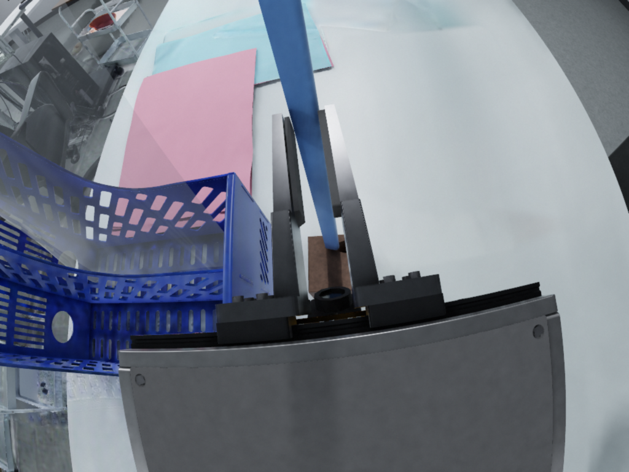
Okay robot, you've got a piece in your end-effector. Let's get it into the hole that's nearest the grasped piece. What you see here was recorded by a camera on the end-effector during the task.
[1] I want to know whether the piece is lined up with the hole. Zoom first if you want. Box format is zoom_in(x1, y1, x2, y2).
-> zoom_in(270, 200, 370, 300)
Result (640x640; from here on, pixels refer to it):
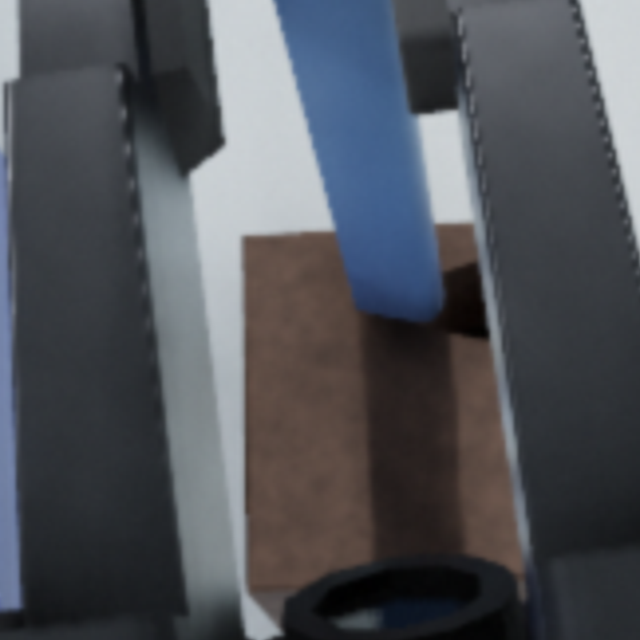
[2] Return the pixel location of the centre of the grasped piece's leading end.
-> (399, 297)
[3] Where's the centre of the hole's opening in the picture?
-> (463, 300)
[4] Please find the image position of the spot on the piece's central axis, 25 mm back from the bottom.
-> (387, 237)
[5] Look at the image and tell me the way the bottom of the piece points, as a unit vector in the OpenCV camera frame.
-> [0.12, 0.35, 0.93]
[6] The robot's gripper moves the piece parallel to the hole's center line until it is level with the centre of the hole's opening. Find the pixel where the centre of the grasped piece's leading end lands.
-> (401, 303)
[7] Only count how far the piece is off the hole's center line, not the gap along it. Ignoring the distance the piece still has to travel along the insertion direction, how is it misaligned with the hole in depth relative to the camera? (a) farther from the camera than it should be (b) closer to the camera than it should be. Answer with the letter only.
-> a
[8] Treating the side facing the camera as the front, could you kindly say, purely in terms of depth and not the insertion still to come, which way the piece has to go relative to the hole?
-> Toward the front
